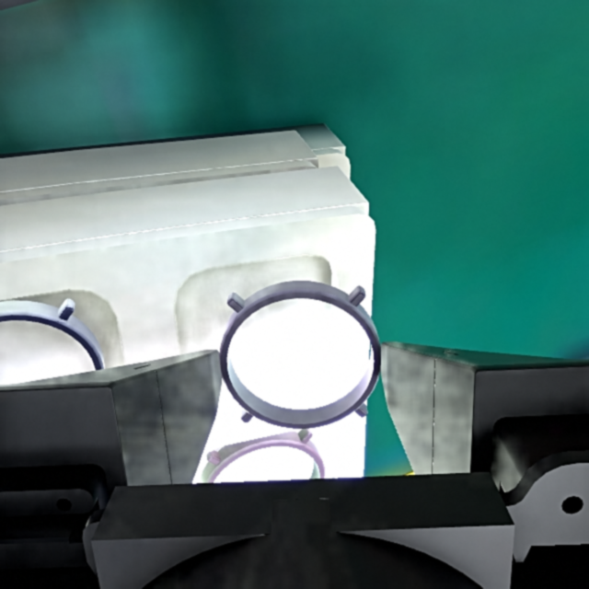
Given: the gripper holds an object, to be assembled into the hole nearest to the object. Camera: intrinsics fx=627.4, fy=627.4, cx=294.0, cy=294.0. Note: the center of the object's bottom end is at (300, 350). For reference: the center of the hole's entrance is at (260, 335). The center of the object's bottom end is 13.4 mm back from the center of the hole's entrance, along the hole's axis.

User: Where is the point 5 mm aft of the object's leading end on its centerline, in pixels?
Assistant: (300, 359)
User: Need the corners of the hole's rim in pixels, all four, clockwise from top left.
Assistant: (168, 272), (340, 248), (335, 385), (186, 415)
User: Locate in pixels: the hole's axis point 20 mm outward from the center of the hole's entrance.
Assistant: (277, 374)
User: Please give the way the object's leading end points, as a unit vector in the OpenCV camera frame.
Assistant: [0.01, -0.43, 0.90]
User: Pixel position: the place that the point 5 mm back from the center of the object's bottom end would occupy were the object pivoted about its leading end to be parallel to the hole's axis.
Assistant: (305, 360)
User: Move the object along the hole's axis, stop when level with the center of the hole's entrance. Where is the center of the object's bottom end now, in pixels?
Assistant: (287, 326)
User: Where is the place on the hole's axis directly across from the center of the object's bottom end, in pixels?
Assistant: (271, 361)
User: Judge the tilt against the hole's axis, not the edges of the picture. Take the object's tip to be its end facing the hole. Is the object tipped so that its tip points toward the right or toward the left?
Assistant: Its tip points toward the right.
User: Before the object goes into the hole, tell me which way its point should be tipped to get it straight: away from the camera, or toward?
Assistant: Toward
